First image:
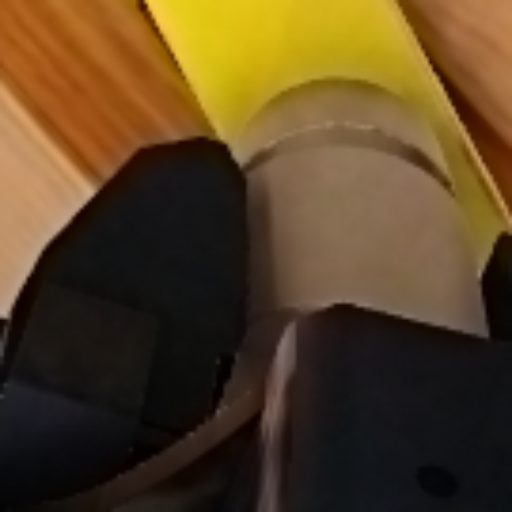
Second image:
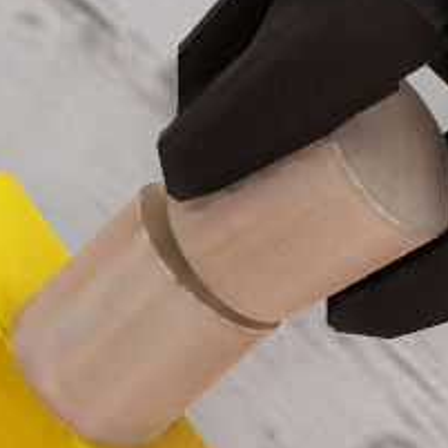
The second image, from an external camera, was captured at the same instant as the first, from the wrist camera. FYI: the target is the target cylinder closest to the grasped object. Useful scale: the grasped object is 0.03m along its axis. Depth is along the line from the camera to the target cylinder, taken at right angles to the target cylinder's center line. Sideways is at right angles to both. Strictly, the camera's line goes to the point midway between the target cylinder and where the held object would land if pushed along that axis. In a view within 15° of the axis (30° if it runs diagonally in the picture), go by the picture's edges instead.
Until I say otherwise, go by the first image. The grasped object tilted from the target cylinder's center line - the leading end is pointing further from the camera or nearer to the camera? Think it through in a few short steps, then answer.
If it were straight, the grasped object would be seen about 18° from end-on
It's seen about 32° from end-on
Its back end leans 32 - 18 = 14° further from the camera, so its leading end points nearer to the camera
Answer: Nearer
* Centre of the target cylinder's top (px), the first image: [339, 246]
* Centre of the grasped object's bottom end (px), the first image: [338, 261]
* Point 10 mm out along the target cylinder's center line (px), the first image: [340, 274]
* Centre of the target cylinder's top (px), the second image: [214, 254]
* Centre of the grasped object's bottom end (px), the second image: [237, 232]
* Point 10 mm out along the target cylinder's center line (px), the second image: [260, 211]
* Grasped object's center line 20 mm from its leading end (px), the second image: [339, 171]
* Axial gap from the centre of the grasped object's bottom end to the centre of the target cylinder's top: 5.2 mm
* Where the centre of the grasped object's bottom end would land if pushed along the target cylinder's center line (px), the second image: [214, 254]
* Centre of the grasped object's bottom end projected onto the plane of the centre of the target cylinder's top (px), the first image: [337, 247]

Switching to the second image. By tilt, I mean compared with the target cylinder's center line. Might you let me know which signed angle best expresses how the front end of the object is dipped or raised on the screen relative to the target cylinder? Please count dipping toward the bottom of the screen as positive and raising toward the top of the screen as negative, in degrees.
-10°

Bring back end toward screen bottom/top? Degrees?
Toward screen top, 10°
